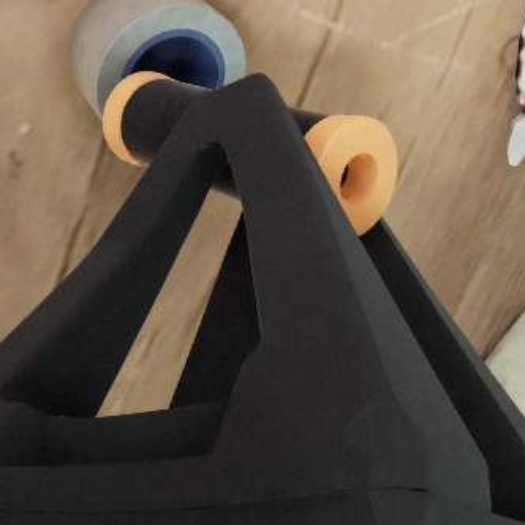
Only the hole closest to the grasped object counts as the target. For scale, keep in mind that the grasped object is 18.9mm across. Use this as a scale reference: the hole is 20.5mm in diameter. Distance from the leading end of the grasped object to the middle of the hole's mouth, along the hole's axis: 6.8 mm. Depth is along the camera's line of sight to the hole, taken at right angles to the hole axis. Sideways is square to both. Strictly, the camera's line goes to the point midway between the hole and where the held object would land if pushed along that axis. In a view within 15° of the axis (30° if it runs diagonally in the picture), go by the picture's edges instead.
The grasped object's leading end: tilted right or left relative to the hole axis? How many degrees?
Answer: Left, 19°
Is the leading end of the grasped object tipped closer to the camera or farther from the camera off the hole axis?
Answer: Farther
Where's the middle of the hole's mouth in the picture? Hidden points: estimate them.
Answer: [174, 81]
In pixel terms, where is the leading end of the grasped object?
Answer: [142, 117]
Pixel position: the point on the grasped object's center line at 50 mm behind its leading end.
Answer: [325, 171]
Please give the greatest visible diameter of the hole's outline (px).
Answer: 97 px
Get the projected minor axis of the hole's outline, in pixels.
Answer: 80 px
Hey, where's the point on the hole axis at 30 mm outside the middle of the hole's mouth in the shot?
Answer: [239, 148]
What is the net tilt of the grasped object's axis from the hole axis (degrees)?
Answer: 19°
